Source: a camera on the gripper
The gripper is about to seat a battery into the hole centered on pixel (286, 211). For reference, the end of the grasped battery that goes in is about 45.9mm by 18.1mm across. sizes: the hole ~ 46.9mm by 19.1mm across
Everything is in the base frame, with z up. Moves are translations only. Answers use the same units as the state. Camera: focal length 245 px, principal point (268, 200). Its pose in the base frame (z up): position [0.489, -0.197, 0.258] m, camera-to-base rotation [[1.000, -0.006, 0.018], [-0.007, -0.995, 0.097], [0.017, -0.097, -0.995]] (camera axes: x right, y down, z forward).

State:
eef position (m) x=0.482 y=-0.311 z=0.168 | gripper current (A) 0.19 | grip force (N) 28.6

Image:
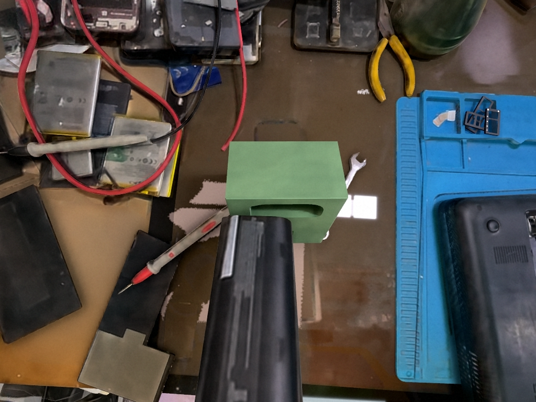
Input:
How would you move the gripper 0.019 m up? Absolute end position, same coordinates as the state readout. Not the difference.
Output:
x=0.482 y=-0.311 z=0.187

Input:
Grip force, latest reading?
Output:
28.6 N
